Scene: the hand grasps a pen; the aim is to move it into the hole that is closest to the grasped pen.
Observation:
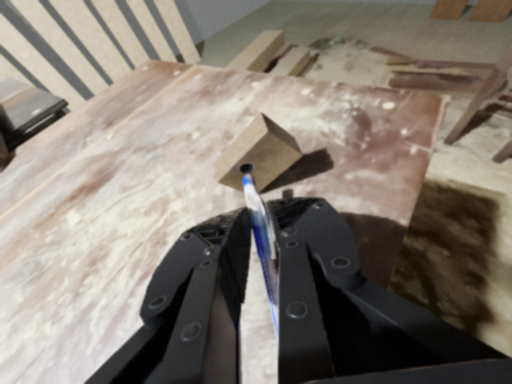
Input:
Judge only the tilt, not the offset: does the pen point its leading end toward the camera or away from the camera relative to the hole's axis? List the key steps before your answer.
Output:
If it were straight, the pen would be seen about 48° from end-on
It's seen about 60° from end-on
Its rear end leans 60 - 48 = 12° away from the camera, so its leading end points toward the camera
So: Toward
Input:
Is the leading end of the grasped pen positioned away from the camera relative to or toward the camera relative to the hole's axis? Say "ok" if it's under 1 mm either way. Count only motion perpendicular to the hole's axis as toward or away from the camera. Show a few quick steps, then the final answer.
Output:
Leading end at (247, 176), hole at (246, 168)
Gap along the axis ≈ 6.1 mm
Pushed straight in, it lands at (246, 170)
Its miss has a component of 1.6 px away from the camera
Scale that way ≈ 0.91 px/mm
Offset = 1.6 / 0.91 = 1.8 mm
So: Away
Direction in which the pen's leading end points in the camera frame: [-0.20, -0.88, 0.43]
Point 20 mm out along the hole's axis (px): (251, 189)
